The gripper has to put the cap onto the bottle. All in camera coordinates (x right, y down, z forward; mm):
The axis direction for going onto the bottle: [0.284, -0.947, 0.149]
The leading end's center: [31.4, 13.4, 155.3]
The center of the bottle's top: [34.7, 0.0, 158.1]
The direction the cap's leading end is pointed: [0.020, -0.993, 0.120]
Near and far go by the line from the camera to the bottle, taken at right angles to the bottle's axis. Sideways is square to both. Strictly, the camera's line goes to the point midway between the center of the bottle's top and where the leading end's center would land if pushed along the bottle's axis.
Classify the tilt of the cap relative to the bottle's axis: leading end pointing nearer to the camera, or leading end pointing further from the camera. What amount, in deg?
nearer, 5°
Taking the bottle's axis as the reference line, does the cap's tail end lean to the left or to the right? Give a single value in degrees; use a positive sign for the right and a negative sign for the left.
15
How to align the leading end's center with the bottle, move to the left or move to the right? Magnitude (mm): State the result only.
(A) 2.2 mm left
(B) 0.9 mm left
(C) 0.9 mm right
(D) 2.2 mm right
B
